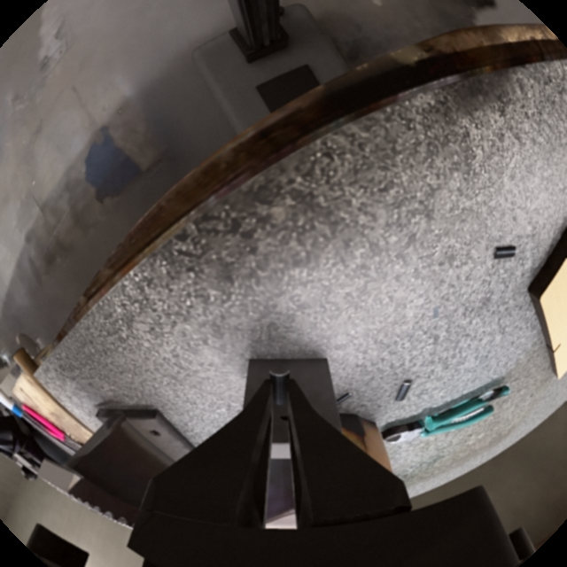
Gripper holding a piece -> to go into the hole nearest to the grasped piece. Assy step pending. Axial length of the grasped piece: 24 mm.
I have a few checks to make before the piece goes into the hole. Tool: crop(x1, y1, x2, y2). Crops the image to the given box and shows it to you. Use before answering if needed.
crop(230, 340, 330, 440)
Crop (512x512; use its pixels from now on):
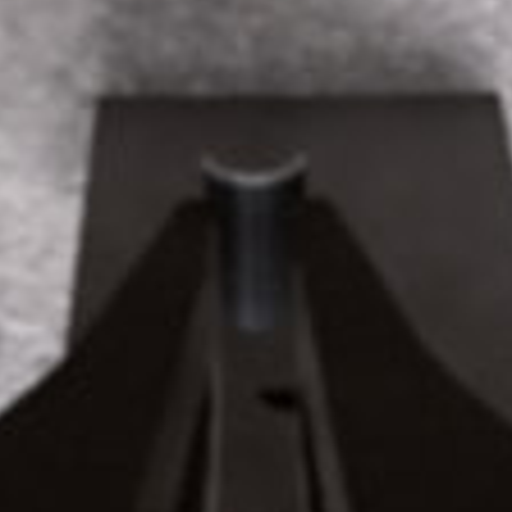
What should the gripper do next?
Swing the piece's tail end 4 degrees away from the camera, pivoting on its leading end. Move the piece 3.9 mm right and 2.5 mm away from the camera. Then guide it straight in.
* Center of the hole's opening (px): (296, 400)
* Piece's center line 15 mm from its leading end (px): (256, 230)
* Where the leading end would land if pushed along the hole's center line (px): (259, 418)
